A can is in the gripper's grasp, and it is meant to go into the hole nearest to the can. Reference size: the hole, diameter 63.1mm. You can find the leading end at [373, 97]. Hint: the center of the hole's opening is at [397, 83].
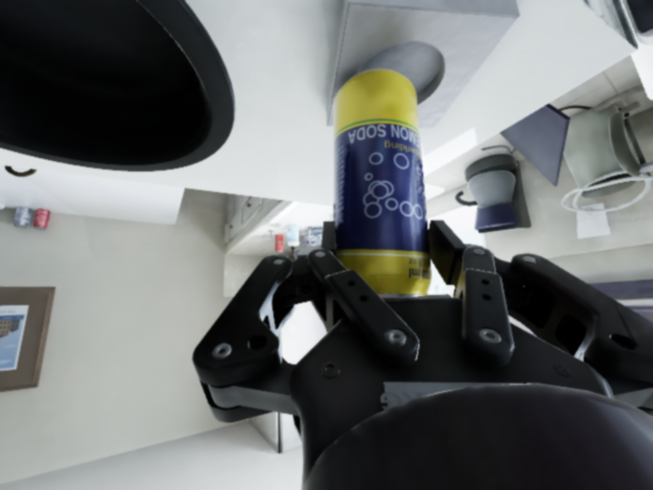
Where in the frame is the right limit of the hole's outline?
[445, 70]
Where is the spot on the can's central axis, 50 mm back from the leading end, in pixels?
[376, 158]
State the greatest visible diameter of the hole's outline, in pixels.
98 px
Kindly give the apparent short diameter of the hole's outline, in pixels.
66 px
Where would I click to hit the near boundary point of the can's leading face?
[368, 67]
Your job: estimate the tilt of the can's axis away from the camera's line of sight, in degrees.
48 degrees
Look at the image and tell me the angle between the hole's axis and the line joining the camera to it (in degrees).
49 degrees
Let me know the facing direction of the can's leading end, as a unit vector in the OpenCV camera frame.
[0.01, -0.97, 0.24]
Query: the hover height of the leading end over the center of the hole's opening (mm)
4.3 mm
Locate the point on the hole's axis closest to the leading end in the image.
[397, 88]
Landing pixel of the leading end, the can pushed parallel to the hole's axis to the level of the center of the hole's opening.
[373, 92]
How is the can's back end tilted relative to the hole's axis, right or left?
Left
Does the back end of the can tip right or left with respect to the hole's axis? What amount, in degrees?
Left, 3 degrees
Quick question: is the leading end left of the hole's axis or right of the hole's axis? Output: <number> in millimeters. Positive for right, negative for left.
-17.2
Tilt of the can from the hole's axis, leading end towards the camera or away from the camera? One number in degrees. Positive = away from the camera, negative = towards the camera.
2
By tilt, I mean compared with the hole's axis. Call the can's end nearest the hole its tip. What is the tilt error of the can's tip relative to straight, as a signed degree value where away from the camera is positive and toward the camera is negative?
+2°
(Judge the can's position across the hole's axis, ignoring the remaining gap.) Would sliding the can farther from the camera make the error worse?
Yes
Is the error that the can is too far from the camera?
Yes
